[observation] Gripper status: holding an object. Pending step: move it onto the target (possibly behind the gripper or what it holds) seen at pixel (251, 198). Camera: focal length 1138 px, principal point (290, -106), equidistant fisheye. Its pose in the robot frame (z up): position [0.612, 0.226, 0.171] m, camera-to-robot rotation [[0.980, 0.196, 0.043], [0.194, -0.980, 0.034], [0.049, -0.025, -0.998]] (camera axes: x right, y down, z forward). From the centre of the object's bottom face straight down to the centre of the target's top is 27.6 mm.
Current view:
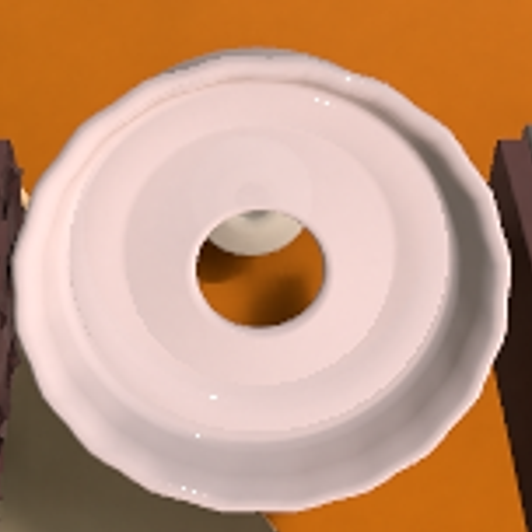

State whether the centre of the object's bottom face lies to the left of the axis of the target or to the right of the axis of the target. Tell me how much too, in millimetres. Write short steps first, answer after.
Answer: Leading end at (256, 228), target at (251, 198)
Gap along the axis ≈ 27.6 mm
Pushed straight on, it lands at (252, 175)
Its miss has a component of 1.2 px right
Scale that way ≈ 7.35 px/mm
Offset = 1.2 / 7.35 = 0.2 mm
Answer: 0.2 mm right
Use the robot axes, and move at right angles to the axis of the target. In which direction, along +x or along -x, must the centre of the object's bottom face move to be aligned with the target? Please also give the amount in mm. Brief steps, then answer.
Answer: Move right ≈ -0.2 mm, along [0.98, 0.19, 0.00]
Move toward the bottom of the picture ≈ 3.3 mm, along [0.19, -0.98, 0.00]
x: -0.2 × 0.98 + 3.3 × 0.19 = 0.4 mm
Answer: 0.4 mm +x
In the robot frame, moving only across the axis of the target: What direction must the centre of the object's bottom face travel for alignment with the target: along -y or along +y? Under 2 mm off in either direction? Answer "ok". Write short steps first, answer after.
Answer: Move right ≈ -0.2 mm, along [0.98, 0.19, 0.00]
Move toward the bottom of the picture ≈ 3.3 mm, along [0.19, -0.98, 0.00]
y: -0.2 × 0.19 + 3.3 × -0.98 = -3.3 mm
Answer: -y
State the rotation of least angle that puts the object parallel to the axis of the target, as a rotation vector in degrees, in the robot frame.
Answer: [-3, -1, 0]
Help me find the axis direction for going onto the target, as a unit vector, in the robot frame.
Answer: [0.00, 0.00, -1.00]
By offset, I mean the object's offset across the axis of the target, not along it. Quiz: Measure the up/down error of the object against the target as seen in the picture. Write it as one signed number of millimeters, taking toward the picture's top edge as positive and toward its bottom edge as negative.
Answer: +3.3 mm
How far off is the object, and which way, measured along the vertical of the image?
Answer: 3.3 mm toward the top
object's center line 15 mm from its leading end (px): (260, 274)
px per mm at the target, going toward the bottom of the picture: 7.0
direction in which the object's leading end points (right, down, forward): [-0.05, -0.02, 1.00]
